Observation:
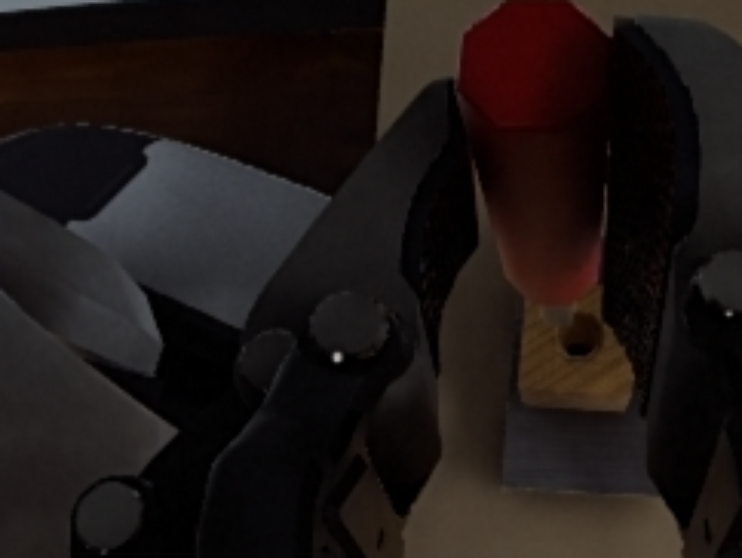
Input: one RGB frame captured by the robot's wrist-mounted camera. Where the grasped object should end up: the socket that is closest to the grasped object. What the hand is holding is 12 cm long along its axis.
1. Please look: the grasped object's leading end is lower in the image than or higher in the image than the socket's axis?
Higher
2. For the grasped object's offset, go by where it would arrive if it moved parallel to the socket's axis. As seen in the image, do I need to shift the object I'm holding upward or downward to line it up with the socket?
downward
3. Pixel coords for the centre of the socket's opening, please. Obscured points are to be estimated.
[578, 336]
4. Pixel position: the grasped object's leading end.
[557, 310]
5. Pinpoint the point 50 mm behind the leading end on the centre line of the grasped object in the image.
[551, 247]
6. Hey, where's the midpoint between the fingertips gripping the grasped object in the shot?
[538, 89]
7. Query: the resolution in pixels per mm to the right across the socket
3.8
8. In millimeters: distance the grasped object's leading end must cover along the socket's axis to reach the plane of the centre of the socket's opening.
Unclear from nearly end-on: about 21 to 45 mm. A look from the side would settle it.
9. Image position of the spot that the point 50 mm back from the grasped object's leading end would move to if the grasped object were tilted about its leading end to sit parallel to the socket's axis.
[552, 247]
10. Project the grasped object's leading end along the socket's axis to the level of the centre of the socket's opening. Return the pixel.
[558, 331]
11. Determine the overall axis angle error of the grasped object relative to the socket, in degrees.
0.3°
